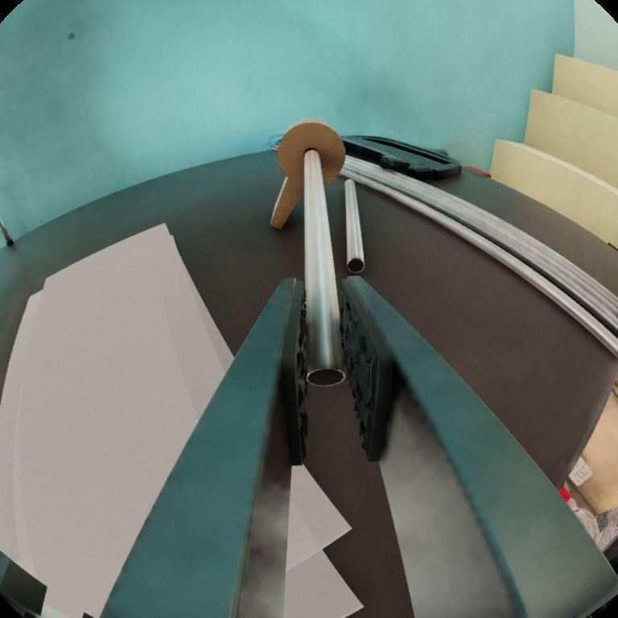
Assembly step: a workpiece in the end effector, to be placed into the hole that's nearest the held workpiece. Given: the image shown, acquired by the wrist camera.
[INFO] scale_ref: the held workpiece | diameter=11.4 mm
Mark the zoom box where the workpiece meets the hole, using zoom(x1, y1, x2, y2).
zoom(270, 110, 370, 210)
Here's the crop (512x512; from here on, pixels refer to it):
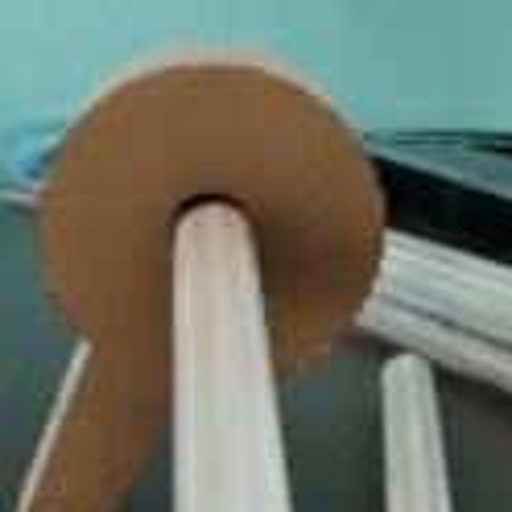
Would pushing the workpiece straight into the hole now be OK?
No. Swing the workpiece's tail end 7.3° up in the image, pivoting on its leading end. Then push it straight in.
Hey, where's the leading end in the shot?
(213, 238)
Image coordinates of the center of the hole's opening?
(210, 231)
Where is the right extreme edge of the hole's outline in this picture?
(252, 231)
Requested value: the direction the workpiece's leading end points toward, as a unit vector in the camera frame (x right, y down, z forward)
[-0.02, -0.76, 0.65]
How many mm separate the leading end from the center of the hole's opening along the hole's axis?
Hard to tell from nearly end-on: about 0 to 9 mm. A side view would settle it.
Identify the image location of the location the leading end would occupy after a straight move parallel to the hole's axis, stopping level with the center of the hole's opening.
(212, 232)
